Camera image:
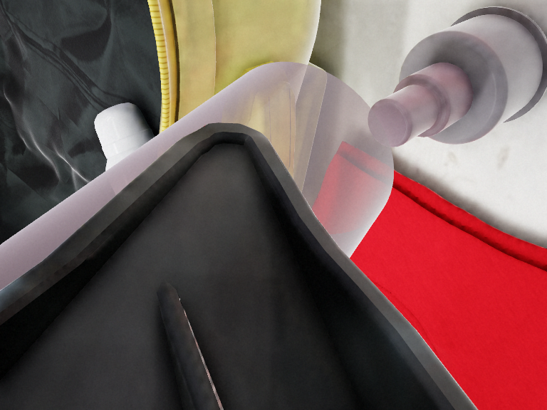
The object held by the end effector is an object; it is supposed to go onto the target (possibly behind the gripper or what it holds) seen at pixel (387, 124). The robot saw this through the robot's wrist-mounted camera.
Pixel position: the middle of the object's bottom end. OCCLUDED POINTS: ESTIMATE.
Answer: (301, 154)
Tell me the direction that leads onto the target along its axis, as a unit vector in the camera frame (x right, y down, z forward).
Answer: [0.66, -0.39, 0.64]
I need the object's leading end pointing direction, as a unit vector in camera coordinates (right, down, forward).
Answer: [0.50, -0.54, 0.68]
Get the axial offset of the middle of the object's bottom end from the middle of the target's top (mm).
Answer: 43.3 mm
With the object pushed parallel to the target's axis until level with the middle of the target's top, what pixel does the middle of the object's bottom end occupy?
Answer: (390, 108)
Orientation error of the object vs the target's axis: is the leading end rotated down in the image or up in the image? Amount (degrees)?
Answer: up, 11.7 degrees
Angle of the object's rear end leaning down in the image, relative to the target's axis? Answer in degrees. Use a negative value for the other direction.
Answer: 11.7
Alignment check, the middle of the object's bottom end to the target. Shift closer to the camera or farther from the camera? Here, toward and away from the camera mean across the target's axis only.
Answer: farther
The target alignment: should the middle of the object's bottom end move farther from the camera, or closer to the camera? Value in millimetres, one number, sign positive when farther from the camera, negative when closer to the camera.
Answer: 3.7
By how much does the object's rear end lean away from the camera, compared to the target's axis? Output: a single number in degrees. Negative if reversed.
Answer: -5.0
